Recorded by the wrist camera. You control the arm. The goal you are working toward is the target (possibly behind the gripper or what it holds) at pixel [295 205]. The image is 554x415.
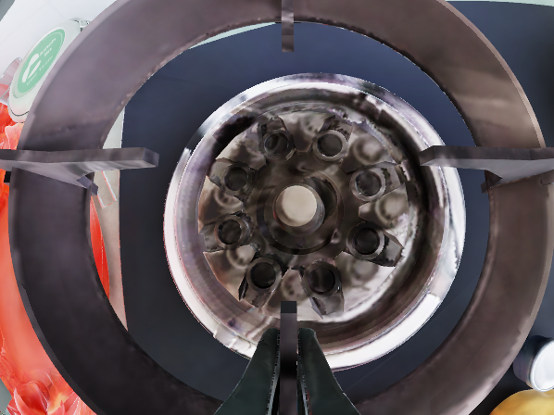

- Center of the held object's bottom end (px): (289, 190)
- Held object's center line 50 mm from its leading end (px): (288, 147)
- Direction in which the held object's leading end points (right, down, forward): [0.03, 0.26, 0.97]
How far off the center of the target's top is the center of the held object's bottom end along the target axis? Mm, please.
Hard to tell when looking along the axis: probably 32 to 52 mm. A look from the side would help.
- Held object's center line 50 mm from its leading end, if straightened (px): (261, 150)
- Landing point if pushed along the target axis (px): (302, 210)
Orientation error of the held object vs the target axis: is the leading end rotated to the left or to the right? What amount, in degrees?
Left, 9°
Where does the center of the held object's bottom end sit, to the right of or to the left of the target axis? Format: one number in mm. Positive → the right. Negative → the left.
+4.2
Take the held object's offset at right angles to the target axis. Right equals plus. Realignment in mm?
-4.2 mm
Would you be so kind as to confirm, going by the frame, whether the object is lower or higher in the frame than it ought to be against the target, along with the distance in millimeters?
Lower, 3.1 mm
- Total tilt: 9°
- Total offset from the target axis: 5.3 mm
